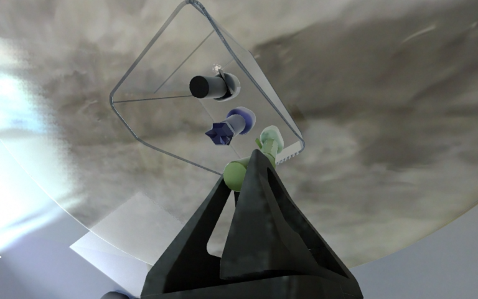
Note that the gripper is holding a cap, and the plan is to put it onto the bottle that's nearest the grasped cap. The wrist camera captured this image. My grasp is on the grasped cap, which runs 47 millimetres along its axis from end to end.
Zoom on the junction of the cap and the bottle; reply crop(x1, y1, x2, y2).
crop(220, 140, 320, 240)
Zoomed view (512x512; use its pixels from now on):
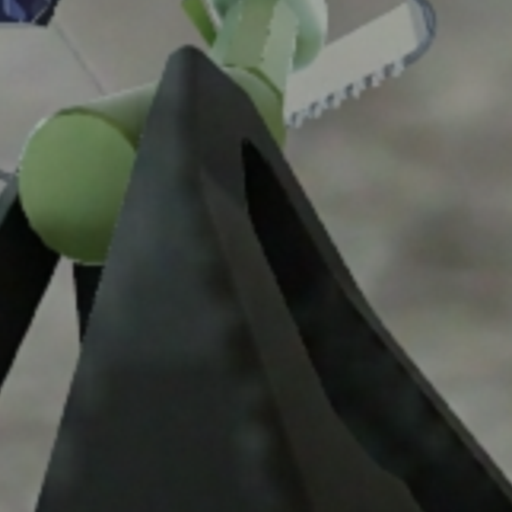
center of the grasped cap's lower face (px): (225, 129)
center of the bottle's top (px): (237, 107)
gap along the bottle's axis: 7.0 mm
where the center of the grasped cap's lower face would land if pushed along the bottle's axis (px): (230, 111)

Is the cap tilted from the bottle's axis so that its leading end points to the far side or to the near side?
far side

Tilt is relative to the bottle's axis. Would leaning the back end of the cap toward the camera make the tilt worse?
Yes

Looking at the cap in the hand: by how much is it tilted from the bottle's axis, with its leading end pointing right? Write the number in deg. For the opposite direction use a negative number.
17

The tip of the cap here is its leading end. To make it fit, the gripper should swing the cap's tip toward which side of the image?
Left

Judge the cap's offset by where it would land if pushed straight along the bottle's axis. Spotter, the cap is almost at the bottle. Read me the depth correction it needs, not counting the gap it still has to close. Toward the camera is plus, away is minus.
+1.2 mm

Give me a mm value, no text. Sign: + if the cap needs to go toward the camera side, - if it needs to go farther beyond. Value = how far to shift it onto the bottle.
1.2
